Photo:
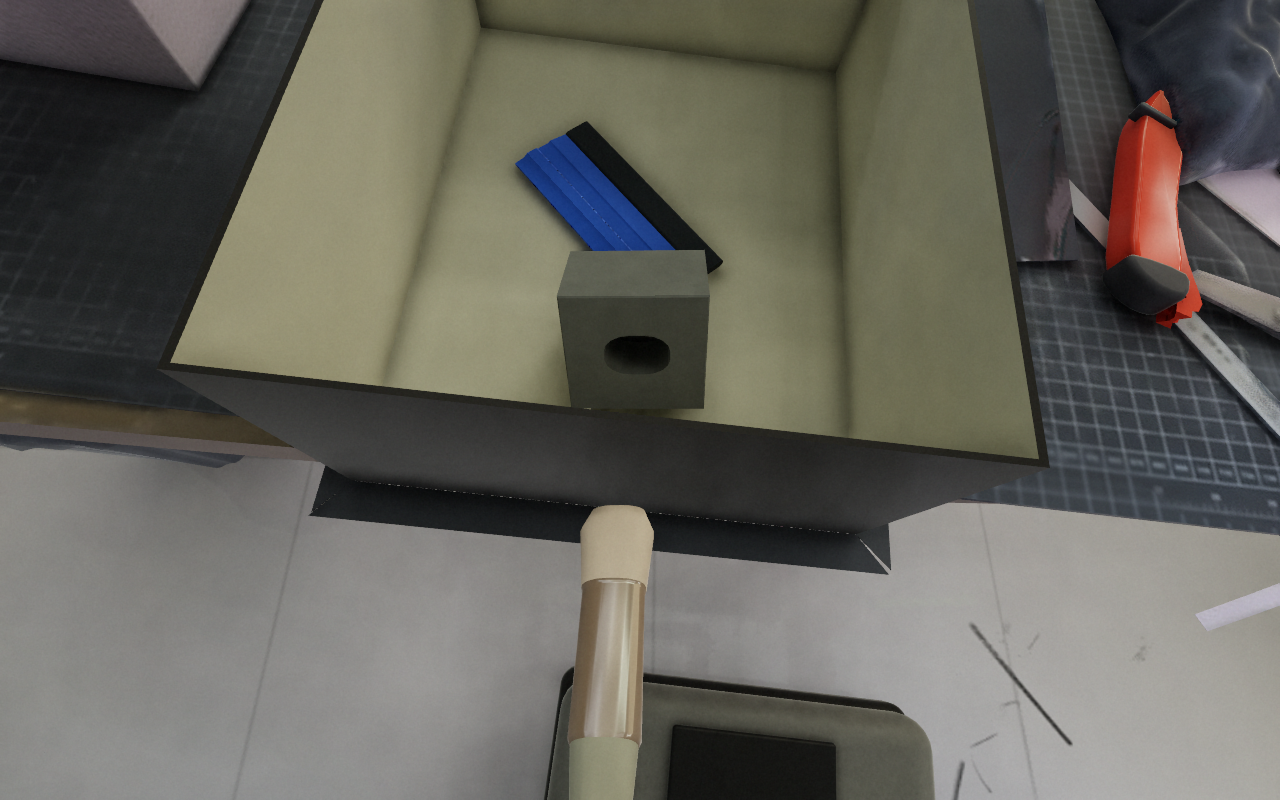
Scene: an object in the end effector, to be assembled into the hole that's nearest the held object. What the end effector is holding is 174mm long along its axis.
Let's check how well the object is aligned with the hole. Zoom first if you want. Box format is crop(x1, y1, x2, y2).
crop(290, 70, 1020, 800)
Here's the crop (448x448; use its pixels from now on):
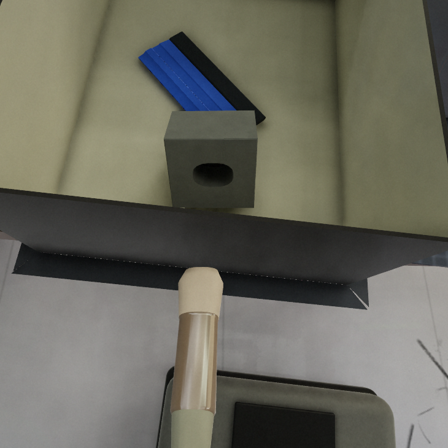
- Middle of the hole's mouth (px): [212, 175]
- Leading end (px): [201, 271]
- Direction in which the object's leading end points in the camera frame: [0.02, -0.62, 0.79]
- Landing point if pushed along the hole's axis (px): [210, 165]
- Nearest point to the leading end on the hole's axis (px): [205, 283]

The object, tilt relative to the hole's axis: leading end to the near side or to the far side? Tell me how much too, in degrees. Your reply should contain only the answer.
Far side, 0.9°

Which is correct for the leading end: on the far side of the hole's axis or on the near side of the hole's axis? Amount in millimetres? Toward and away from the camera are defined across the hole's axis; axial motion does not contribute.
Near side, 6 mm
